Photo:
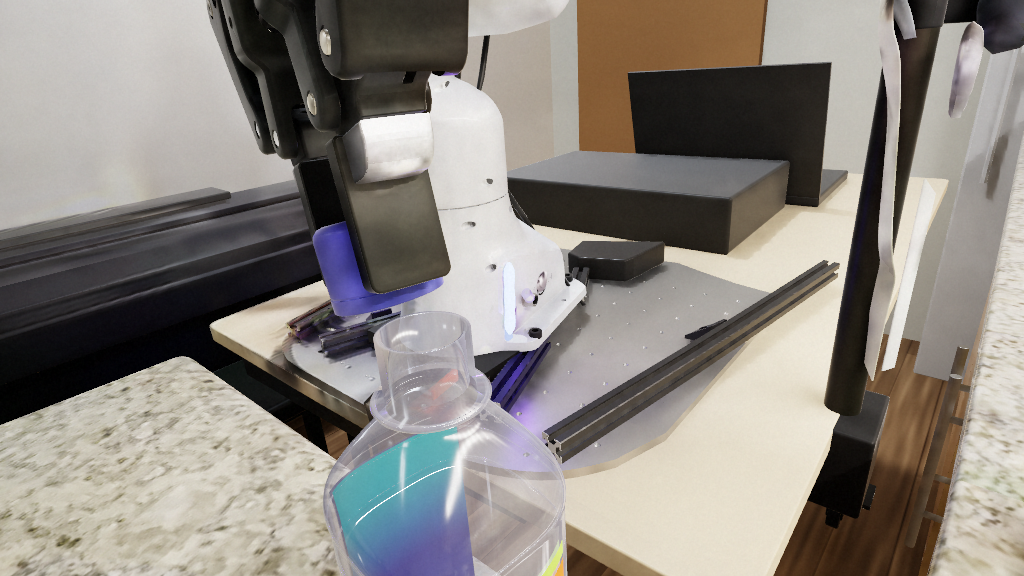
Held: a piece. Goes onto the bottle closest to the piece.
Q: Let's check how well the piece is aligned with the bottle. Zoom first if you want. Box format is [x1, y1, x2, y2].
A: [290, 210, 530, 450]
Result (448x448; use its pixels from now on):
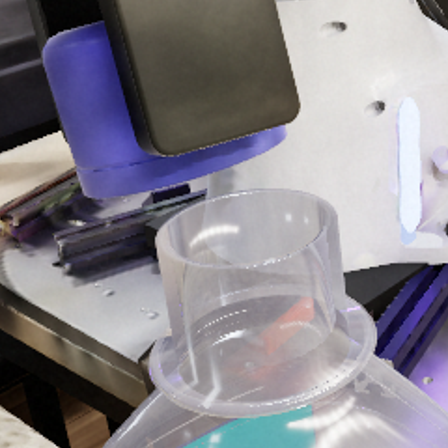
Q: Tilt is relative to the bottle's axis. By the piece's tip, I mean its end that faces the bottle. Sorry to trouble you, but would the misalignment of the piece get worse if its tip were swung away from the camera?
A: No
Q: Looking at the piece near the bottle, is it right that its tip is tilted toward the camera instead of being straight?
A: Yes
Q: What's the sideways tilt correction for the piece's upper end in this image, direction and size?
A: Right, 8°
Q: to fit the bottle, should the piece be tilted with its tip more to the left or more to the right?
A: left
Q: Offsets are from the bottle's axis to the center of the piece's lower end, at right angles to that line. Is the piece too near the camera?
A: No
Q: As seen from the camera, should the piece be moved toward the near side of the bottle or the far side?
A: near
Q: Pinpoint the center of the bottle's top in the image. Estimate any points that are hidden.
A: (247, 226)
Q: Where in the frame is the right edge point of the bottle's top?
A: (337, 212)
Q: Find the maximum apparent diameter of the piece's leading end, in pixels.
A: 211
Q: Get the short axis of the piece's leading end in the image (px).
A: 32
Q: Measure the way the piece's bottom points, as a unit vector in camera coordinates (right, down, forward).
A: [0.25, 0.95, 0.20]
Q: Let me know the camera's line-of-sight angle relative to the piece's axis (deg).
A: 81
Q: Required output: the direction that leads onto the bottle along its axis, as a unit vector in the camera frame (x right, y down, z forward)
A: [0.06, 0.92, 0.38]
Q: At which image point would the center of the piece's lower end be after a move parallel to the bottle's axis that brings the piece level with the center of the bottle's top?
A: (192, 192)
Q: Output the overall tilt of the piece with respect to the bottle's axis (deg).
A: 15
